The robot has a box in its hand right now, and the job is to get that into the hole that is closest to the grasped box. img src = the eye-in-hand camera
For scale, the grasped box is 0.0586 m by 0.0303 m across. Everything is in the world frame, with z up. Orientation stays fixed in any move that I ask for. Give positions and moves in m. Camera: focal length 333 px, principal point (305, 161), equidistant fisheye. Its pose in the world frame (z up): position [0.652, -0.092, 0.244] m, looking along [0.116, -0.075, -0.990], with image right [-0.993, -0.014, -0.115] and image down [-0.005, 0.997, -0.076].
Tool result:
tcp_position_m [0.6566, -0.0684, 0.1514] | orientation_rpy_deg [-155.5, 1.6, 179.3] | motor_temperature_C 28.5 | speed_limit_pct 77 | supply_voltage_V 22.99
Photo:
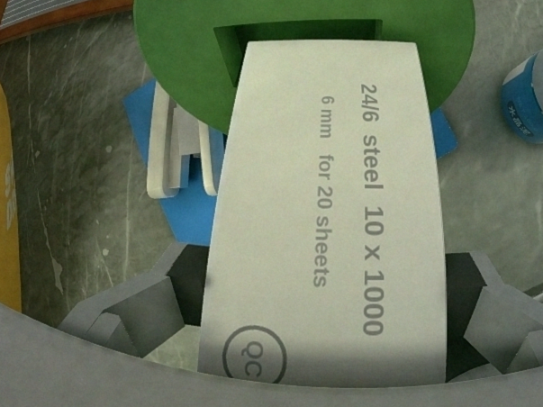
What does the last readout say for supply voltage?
22.99 V
